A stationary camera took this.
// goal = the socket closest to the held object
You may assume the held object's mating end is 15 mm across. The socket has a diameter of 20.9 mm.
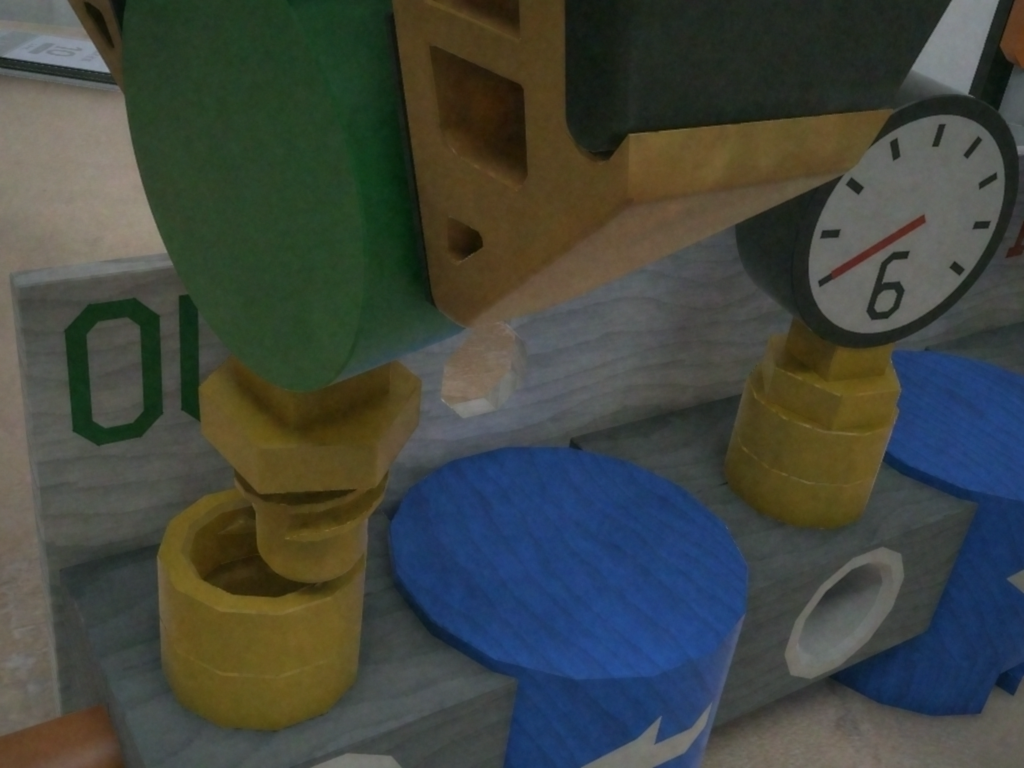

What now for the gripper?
Swing the held object's tail end 2 degrees right and 6 degrees away from the camera, pivoting on its leading end. Move the held object 6.5 mm left and 6.0 mm away from the camera. Then slide it straight in.
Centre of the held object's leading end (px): [312, 548]
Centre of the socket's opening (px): [265, 543]
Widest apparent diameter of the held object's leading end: 106 px
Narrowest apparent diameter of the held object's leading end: 74 px
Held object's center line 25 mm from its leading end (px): [312, 407]
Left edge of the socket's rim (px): [186, 543]
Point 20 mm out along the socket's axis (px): [268, 427]
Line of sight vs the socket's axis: 51 degrees
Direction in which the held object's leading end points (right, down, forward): [-0.10, 0.80, 0.59]
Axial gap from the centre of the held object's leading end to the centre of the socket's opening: 3.9 mm
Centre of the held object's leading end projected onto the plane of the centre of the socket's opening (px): [311, 570]
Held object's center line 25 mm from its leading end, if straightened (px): [319, 396]
